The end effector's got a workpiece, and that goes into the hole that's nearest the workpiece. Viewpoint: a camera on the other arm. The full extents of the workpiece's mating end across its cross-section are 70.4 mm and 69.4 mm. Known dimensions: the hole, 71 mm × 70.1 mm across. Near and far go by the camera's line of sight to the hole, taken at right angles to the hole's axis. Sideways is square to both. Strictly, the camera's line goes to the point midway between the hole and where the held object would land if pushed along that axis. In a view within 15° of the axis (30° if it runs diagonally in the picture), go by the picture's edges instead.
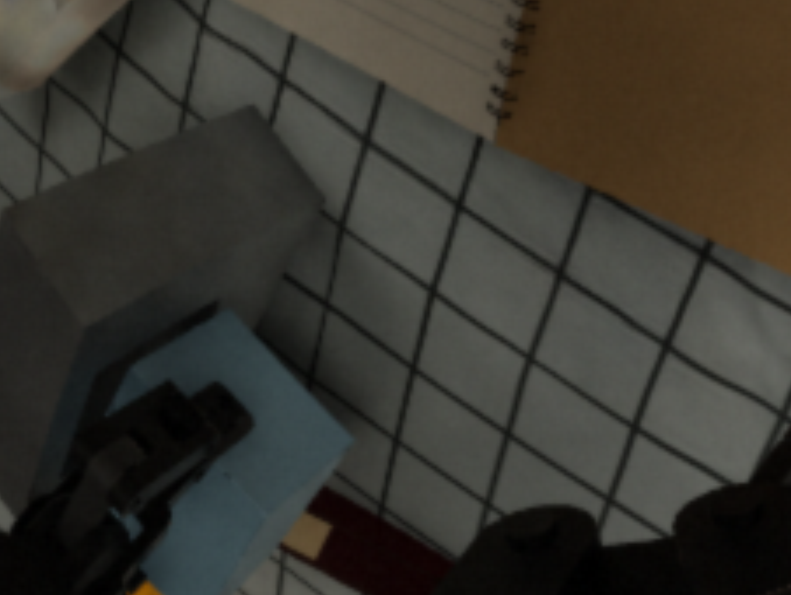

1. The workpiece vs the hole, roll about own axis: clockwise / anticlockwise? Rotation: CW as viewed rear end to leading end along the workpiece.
clockwise

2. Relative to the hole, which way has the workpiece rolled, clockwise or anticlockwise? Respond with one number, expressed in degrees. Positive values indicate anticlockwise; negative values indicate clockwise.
-11.4
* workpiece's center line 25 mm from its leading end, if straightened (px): (187, 447)

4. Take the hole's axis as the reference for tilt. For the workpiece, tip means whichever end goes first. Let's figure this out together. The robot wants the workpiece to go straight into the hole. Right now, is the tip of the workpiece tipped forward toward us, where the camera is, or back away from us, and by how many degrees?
Forward toward us, 2.9 degrees.

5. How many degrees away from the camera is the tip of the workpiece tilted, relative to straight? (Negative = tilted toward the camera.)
-2.9°
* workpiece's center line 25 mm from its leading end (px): (189, 445)

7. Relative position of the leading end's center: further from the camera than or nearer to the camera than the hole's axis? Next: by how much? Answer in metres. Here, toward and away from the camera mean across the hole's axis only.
Unclear from this view: probably between 0.0110 m nearer and 0.0080 m further. I'd look again from closer, or from another side.
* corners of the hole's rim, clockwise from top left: (97, 370), (224, 294), (172, 402), (57, 481)
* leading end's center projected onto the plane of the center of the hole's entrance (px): (139, 387)

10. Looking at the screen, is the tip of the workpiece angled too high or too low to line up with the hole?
Too low
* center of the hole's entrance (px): (138, 387)
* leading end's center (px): (146, 396)
